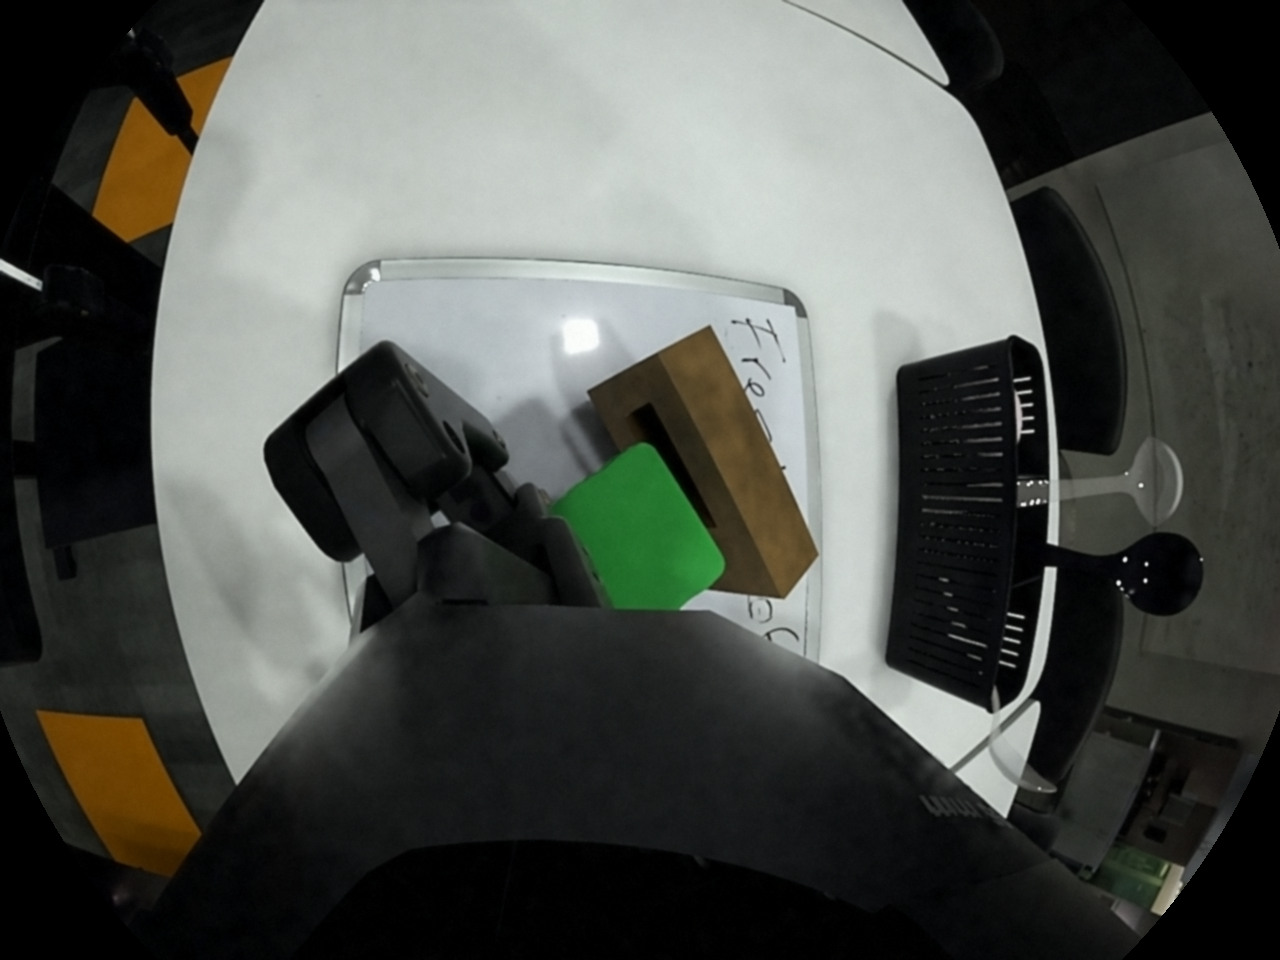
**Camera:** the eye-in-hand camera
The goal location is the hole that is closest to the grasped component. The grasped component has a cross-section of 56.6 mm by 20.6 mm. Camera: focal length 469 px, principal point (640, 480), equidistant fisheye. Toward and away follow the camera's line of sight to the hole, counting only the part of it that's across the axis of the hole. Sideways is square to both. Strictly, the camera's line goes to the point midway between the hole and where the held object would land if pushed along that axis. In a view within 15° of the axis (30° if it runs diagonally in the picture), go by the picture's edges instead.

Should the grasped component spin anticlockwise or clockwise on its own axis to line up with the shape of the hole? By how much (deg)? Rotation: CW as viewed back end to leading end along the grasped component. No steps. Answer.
4° clockwise
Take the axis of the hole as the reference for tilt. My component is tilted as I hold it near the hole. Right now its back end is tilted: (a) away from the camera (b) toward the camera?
a
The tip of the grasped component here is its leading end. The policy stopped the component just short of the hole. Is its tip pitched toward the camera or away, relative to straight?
Its tip is pitched toward the camera.
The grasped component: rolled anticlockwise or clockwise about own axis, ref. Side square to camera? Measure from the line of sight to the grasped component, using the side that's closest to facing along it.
Clockwise
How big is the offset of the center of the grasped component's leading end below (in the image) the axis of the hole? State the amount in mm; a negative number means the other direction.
12.7
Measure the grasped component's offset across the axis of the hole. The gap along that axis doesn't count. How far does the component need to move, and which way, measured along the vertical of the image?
12.7 mm toward the top
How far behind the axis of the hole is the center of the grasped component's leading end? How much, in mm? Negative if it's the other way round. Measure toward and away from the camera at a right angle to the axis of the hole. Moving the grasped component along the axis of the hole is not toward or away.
-16.0
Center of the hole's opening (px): (669, 470)
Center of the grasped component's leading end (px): (681, 503)
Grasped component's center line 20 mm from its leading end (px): (637, 536)
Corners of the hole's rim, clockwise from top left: (621, 414), (651, 402), (718, 528), (684, 528)
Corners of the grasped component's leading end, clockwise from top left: (635, 445), (652, 441), (728, 563), (704, 554)
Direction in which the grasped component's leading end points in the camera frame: [0.79, -0.56, 0.24]
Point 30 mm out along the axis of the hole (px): (616, 510)
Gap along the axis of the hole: 15.8 mm
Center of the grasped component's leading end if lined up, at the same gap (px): (642, 490)
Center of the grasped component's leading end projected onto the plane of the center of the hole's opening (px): (707, 480)
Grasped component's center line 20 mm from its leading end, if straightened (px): (643, 535)
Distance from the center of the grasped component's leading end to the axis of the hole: 20.4 mm
